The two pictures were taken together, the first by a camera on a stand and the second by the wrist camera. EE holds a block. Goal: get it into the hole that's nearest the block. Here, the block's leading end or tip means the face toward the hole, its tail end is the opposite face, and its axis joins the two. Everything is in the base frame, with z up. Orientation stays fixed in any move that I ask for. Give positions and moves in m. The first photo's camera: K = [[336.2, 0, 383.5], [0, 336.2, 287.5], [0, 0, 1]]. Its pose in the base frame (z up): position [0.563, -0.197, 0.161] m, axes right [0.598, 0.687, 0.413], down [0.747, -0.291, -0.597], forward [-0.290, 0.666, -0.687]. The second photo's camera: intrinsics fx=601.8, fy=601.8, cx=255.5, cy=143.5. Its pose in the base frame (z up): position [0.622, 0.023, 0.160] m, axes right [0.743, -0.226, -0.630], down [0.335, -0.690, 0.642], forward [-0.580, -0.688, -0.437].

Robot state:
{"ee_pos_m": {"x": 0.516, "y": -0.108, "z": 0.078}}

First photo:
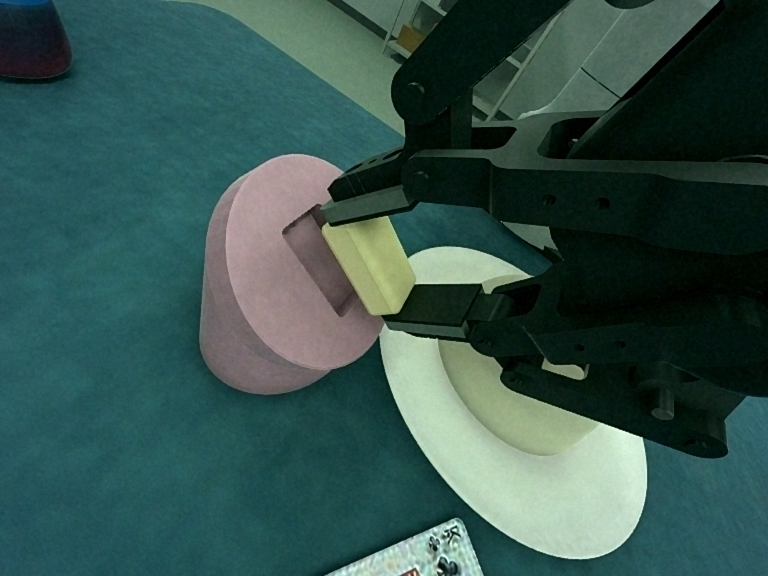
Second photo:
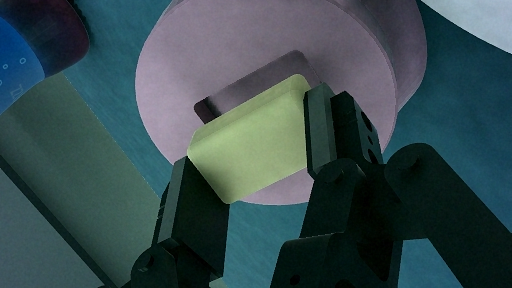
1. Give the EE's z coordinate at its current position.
0.078 m

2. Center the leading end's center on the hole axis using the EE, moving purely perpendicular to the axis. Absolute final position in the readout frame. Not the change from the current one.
{"x": 0.514, "y": -0.109, "z": 0.080}
